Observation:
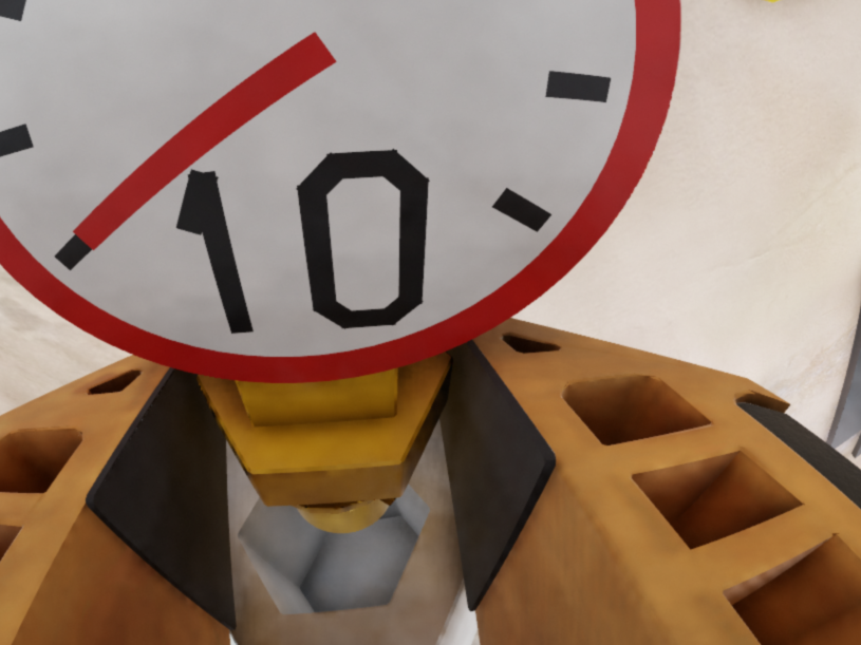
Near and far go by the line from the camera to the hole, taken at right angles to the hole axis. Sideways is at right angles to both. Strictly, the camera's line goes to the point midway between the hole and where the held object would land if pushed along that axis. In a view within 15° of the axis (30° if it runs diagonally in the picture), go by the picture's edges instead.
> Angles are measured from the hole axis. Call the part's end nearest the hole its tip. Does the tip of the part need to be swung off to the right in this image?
Yes.
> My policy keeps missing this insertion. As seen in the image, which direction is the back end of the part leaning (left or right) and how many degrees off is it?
Right, 8 degrees
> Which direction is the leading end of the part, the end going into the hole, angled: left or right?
left
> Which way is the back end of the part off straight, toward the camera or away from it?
Toward the camera, by 6°.
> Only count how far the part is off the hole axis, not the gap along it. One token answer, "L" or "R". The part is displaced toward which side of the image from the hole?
R
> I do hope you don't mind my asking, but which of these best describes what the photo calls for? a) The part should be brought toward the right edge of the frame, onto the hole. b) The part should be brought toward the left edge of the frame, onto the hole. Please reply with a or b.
b
